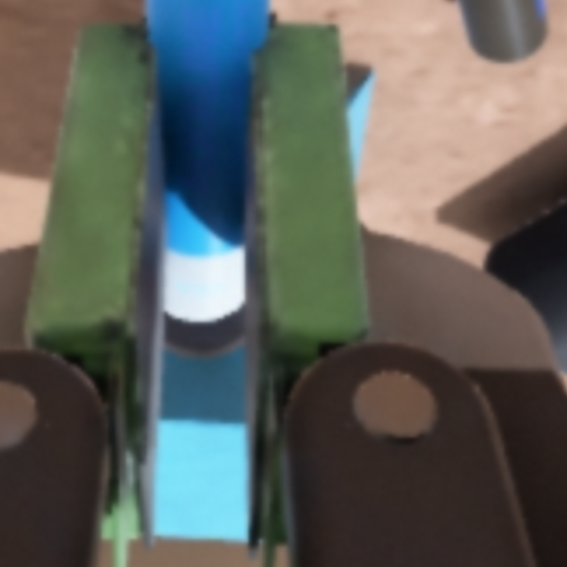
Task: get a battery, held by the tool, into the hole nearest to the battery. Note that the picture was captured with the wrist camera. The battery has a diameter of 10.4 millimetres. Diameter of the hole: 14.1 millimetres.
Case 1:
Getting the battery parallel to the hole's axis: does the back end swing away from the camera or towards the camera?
towards
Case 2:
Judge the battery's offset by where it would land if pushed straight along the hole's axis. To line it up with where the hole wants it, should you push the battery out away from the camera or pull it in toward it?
Push out
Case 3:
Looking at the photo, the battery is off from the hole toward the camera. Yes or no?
Yes
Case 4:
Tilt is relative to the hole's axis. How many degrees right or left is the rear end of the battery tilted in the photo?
2° right.
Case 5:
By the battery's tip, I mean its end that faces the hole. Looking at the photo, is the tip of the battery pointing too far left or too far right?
It's pointing too far left.
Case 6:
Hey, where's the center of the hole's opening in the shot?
(201, 296)
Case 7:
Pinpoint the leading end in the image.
(199, 285)
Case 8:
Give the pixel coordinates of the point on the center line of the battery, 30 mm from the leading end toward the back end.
(206, 41)
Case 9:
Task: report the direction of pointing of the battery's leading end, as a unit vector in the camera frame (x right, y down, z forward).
[-0.05, 0.82, 0.57]
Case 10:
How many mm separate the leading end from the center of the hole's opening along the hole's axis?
18.7 mm
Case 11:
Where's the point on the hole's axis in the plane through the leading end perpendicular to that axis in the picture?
(201, 209)
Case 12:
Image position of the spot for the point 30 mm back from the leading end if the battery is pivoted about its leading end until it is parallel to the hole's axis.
(197, 99)
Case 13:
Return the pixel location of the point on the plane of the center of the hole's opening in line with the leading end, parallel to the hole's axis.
(200, 367)
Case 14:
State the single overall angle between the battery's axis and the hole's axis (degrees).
14°
